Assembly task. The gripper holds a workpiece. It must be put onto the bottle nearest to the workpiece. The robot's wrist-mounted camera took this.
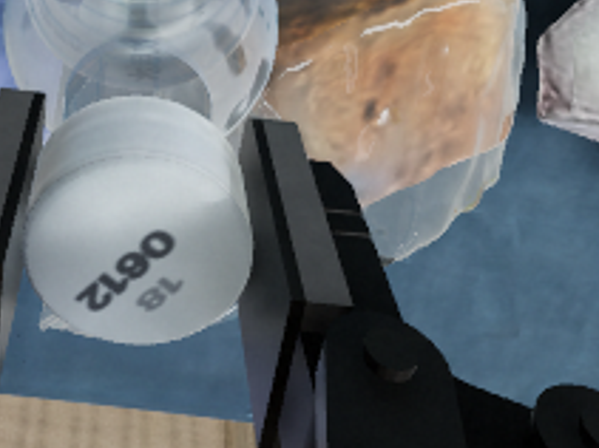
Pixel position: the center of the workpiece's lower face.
(137, 181)
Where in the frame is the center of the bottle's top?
(135, 156)
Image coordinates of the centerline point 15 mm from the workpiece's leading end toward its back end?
(136, 254)
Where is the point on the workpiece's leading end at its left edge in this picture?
(35, 177)
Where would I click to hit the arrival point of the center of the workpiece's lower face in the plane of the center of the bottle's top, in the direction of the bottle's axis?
(138, 144)
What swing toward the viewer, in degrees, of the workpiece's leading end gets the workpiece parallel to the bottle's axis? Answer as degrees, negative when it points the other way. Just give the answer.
0
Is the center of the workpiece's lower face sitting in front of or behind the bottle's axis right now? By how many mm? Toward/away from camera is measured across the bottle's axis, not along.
in front, 2.3 mm
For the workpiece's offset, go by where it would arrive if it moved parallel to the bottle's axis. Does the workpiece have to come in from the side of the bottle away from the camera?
No
